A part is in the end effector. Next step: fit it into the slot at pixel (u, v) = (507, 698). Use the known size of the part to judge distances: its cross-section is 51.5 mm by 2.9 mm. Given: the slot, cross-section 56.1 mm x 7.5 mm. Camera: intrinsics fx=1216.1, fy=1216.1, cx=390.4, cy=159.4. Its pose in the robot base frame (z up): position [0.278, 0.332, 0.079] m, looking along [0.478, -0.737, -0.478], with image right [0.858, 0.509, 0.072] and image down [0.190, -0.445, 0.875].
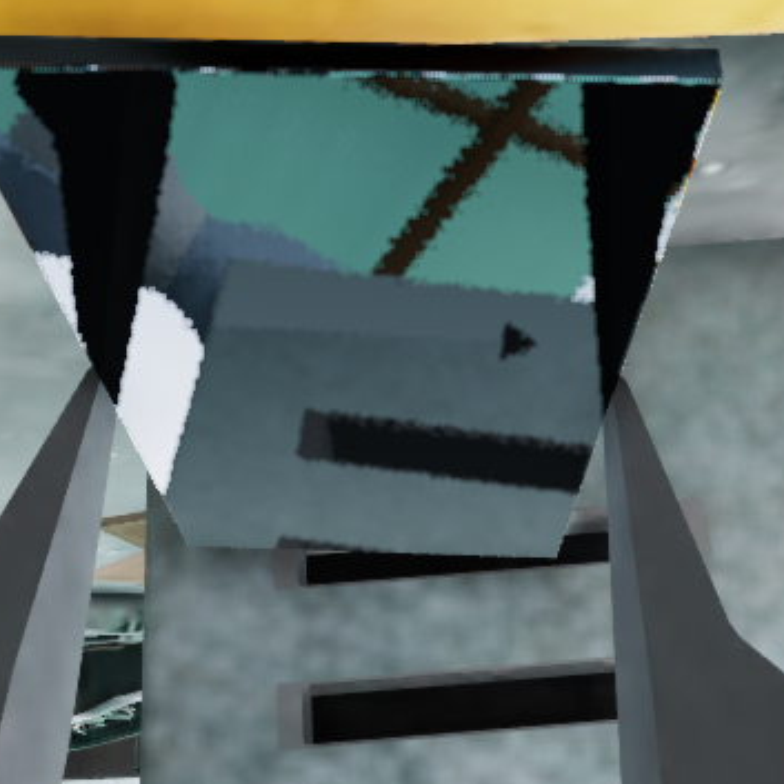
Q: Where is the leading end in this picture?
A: (371, 542)
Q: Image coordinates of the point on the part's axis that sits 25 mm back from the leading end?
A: (365, 482)
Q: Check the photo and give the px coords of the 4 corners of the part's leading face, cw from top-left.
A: (192, 526), (553, 537), (553, 558), (190, 546)
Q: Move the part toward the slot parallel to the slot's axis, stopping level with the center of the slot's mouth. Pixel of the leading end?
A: (373, 550)
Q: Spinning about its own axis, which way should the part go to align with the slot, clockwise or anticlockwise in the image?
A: It should go anticlockwise.
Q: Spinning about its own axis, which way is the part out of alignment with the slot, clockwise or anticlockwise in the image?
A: It's out clockwise.
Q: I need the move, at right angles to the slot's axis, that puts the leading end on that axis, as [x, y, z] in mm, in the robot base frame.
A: [14.4, 9.0, 20.8]
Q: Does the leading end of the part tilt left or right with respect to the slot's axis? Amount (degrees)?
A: 0 deg
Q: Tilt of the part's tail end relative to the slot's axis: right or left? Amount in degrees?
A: 0 deg
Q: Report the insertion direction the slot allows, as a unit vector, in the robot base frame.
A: [0.53, -0.85, 0.00]
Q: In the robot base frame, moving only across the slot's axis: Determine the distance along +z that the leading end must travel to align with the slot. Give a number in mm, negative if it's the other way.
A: 20.8
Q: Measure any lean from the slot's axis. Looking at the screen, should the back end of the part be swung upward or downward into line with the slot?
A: downward
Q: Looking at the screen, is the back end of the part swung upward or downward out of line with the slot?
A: upward
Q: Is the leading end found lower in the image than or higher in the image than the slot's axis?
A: higher
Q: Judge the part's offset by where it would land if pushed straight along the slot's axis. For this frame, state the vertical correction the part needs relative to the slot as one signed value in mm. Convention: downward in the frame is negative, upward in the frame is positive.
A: -19.5 mm
